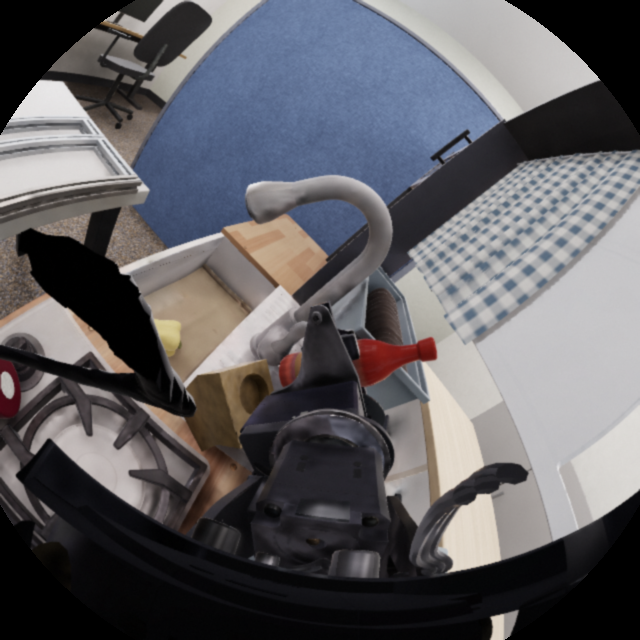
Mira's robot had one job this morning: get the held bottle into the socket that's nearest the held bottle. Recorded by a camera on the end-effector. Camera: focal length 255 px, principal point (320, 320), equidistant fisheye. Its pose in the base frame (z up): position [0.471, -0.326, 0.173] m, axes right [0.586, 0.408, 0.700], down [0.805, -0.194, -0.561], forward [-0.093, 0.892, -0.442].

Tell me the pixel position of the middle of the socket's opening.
(255, 394)
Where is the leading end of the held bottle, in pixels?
(287, 375)
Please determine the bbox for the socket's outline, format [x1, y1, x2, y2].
[239, 373, 269, 415]
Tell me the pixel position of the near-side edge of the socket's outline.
(239, 396)
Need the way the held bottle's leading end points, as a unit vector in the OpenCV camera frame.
[-0.90, 0.22, 0.36]
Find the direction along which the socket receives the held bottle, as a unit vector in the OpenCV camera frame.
[-0.87, 0.21, 0.44]
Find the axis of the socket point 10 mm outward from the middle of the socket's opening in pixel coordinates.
(264, 394)
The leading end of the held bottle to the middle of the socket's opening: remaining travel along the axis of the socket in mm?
22 mm
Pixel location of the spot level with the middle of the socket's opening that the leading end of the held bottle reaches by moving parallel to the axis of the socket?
(266, 377)
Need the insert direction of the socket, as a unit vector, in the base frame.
[-0.38, 0.00, -0.92]
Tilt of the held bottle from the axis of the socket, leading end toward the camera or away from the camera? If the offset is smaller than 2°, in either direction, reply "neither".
Toward
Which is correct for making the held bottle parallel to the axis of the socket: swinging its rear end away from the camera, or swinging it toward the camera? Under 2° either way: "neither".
Toward
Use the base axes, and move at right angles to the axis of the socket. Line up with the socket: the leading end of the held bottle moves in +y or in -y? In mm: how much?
-y, 19 mm
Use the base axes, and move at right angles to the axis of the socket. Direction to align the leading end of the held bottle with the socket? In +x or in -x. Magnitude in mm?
+x, 6 mm
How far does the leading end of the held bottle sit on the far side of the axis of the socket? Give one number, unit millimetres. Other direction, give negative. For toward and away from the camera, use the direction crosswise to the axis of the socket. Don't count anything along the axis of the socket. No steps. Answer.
16
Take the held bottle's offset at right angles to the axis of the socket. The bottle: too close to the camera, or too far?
Too far
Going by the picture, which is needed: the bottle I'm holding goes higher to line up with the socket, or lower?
lower
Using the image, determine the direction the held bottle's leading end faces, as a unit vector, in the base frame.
[-0.38, -0.09, -0.92]
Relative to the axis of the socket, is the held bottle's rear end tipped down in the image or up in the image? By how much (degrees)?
Up, 1.8°
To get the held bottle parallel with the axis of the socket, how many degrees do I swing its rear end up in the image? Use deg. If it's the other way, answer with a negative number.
-1.8
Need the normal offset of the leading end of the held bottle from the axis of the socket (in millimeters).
20 mm
